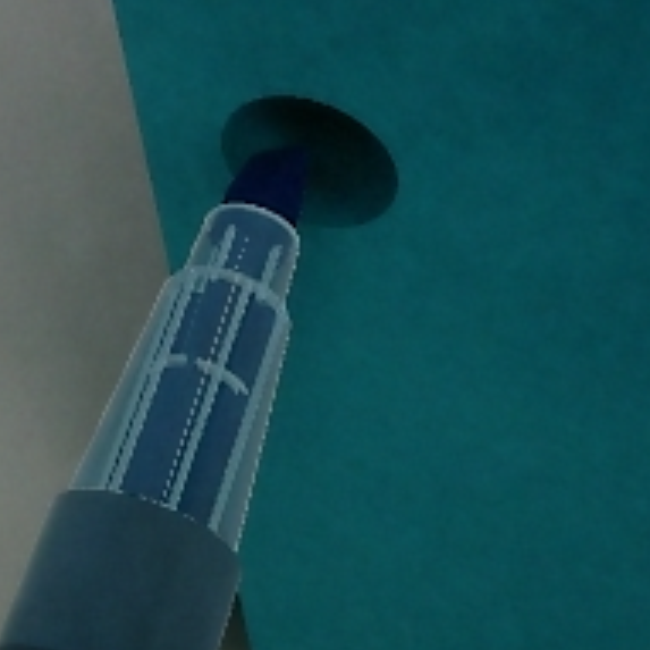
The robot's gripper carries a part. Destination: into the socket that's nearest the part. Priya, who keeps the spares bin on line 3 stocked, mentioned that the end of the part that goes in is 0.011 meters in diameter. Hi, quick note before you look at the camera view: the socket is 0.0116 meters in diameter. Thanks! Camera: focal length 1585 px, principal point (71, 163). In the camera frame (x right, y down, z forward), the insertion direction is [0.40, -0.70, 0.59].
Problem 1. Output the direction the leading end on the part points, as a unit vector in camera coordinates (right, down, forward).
[0.34, -0.78, 0.52]
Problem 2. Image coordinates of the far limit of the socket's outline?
(283, 215)
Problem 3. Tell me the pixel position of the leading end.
(281, 150)
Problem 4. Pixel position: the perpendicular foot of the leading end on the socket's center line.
(305, 168)
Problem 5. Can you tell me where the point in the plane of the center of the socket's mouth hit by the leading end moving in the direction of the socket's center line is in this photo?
(283, 146)
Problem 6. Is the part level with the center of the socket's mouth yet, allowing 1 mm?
yes
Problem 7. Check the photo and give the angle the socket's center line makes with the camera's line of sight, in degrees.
50°
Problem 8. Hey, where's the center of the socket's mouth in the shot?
(307, 164)
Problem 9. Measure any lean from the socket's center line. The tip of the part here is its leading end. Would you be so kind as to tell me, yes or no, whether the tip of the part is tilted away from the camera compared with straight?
No
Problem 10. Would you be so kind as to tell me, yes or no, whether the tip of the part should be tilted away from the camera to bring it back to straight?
Yes
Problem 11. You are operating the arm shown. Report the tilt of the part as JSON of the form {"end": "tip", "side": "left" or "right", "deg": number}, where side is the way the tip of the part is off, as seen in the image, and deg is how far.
{"end": "tip", "side": "left", "deg": 4}
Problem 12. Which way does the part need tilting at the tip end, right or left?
Right
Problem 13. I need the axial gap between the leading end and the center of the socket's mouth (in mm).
0 mm
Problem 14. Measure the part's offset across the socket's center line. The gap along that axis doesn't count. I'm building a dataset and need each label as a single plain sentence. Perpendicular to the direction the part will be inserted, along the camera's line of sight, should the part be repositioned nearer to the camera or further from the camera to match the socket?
It should be repositioned further from the camera.
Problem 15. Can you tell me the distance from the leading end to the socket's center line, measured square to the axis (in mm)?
2 mm
